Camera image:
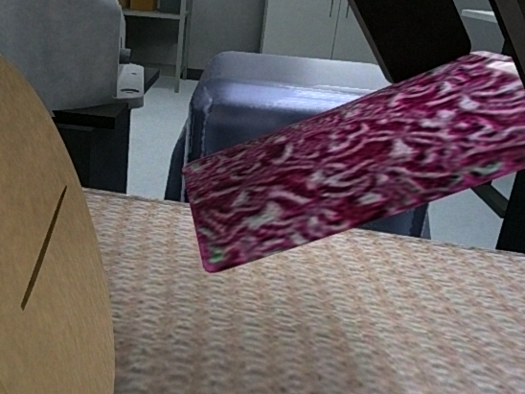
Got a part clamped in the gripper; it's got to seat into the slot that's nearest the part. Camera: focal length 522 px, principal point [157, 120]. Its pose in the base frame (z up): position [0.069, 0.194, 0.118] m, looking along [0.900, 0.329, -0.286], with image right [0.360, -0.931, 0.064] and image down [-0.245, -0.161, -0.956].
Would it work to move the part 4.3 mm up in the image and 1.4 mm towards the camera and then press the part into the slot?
No. Swing the part's rear end 3° down in the image, pivoting on its leading end. Then make that move, and slide it straight in.
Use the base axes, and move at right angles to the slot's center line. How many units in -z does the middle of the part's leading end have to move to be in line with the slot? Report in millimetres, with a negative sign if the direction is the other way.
-4.2
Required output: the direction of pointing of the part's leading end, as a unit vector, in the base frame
[-0.36, 0.83, -0.43]
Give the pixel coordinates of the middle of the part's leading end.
[190, 209]
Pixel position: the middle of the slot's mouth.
[49, 233]
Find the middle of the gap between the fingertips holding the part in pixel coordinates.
[503, 89]
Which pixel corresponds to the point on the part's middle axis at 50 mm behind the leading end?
[398, 131]
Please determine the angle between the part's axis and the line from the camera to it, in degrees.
86°
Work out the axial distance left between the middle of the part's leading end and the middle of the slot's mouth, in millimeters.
33.1 mm
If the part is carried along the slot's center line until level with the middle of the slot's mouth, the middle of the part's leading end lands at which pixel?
[56, 251]
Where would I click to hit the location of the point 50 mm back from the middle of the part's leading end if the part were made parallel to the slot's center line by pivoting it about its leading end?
[401, 142]
